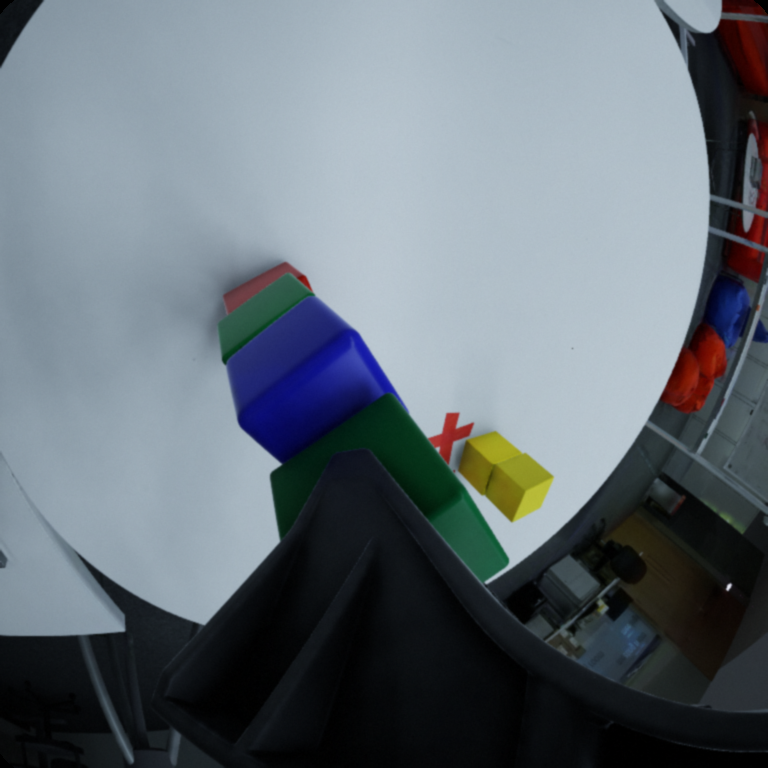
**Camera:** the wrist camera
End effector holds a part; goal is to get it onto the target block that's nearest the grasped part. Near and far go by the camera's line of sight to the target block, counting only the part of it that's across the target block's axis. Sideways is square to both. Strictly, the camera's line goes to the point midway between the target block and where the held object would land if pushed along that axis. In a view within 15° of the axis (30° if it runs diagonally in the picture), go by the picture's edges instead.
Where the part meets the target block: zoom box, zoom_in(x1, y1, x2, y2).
zoom_in(130, 260, 500, 630)
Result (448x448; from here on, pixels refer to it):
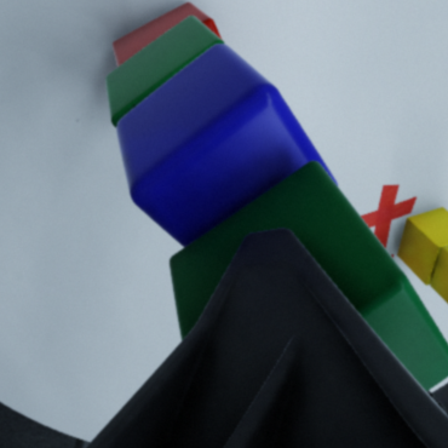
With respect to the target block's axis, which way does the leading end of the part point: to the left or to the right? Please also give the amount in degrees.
right, 6°
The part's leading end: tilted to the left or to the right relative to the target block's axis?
right
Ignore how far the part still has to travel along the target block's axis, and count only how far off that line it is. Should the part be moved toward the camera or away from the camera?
toward the camera
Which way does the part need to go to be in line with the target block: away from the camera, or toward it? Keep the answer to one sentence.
It needs to go toward the camera.
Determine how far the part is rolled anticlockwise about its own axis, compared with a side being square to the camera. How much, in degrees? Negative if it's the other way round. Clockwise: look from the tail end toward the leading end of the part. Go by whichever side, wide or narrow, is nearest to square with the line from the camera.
13
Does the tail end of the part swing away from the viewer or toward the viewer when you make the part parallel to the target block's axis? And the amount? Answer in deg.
away, 6°
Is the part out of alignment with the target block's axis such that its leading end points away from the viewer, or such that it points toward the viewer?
away
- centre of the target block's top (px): [248, 198]
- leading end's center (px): [283, 259]
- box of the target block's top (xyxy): [133, 90, 341, 283]
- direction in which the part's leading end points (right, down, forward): [-0.32, -0.43, 0.84]
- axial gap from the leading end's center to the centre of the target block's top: 8.6 mm
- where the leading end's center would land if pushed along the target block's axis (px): [272, 242]
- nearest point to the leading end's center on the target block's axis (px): [259, 215]
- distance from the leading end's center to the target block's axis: 20.1 mm
